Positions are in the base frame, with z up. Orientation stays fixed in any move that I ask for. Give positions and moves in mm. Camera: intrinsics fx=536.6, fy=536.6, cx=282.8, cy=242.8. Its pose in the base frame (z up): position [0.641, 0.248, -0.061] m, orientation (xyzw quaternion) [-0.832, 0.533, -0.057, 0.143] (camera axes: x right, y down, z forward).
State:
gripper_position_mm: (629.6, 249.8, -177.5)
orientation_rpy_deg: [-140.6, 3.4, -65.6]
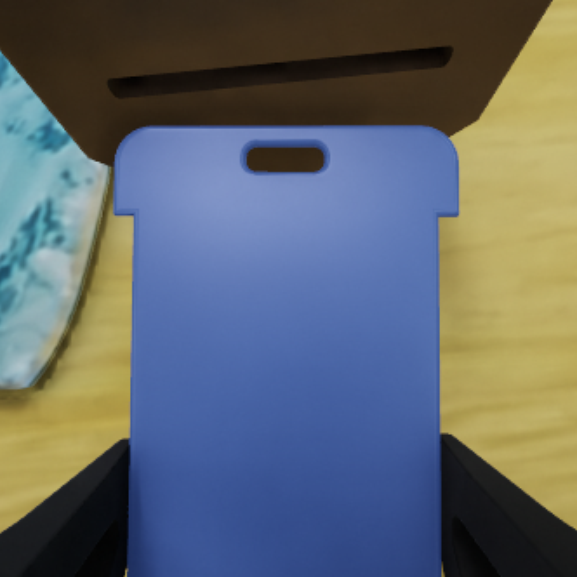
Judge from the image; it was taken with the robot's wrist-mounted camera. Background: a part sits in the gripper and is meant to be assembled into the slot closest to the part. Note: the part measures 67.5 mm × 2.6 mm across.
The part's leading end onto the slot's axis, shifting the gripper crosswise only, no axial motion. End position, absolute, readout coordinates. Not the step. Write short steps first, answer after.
Now at (629.6, 249.8, -177.5)
Move by (0.1, -0.2, -2.9)
x: 629.6 + 0.1 = 629.7
y: 249.8 - 0.2 = 249.6
z: -177.5 - 2.9 = -180.4
=> (629.7, 249.6, -180.4)
